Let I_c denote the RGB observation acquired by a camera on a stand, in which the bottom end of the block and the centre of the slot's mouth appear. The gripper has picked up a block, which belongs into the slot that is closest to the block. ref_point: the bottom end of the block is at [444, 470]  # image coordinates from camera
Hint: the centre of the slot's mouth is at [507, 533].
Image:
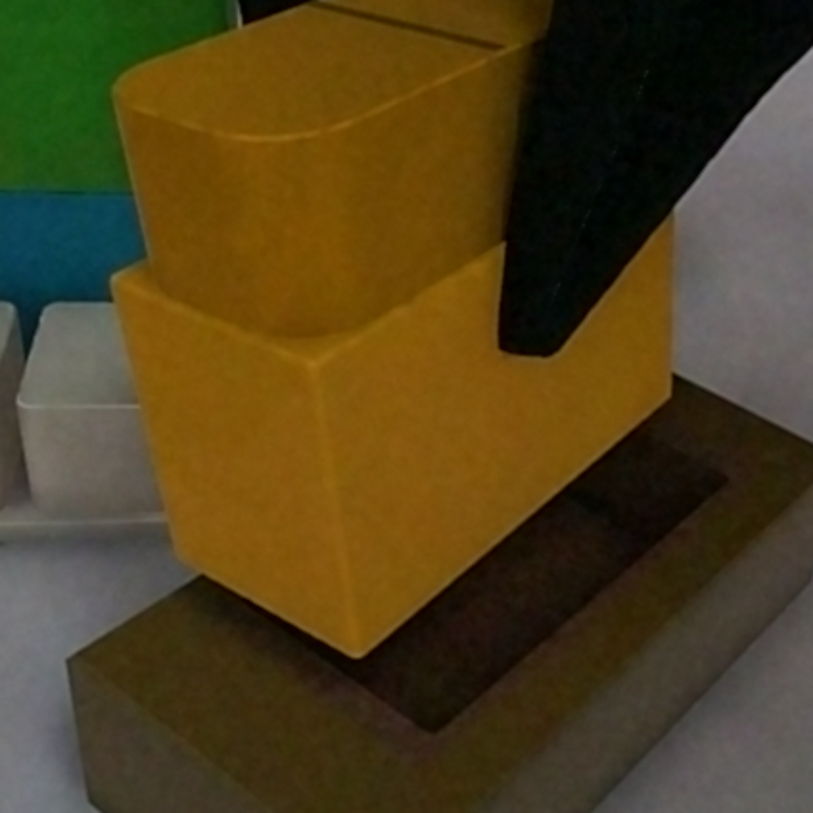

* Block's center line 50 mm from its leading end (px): [408, 93]
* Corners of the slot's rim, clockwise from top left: [239, 599], [560, 387], [732, 478], [433, 737]
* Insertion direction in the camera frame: [-0.12, 0.81, 0.57]
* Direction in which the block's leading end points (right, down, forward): [0.01, 0.83, 0.56]
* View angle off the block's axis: 53.3°
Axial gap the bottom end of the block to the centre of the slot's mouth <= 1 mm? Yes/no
No
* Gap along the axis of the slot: 10.8 mm
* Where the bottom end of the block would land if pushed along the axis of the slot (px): [439, 534]
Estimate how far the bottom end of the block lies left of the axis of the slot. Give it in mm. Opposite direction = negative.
8.8
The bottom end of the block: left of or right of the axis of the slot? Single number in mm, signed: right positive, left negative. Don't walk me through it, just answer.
-8.8
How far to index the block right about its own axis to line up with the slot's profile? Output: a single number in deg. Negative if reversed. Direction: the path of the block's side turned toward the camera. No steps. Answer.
-1.0
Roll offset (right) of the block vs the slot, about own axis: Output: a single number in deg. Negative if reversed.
1.0
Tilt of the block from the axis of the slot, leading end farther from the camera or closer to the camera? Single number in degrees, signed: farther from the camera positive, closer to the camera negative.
-1.7
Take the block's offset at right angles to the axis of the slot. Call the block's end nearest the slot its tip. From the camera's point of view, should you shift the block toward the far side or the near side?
The far side
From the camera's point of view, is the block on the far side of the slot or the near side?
The near side
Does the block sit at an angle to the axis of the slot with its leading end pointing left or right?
Right
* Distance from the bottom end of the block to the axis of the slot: 8.9 mm
